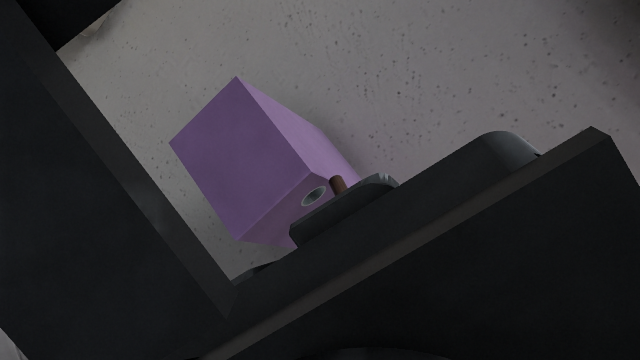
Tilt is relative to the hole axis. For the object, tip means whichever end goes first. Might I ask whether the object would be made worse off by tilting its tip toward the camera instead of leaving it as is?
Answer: No
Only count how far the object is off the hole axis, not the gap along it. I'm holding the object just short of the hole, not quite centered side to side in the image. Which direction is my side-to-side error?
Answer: Rightward.
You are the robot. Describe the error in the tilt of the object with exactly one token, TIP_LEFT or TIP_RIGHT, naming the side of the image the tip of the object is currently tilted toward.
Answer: TIP_RIGHT
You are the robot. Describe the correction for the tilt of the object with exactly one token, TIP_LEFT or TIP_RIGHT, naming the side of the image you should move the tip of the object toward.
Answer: TIP_LEFT
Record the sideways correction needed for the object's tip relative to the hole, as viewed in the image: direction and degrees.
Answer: Left, 10°
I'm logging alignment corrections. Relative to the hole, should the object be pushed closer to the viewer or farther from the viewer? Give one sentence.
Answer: It should be pushed farther from the viewer.
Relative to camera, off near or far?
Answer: Near
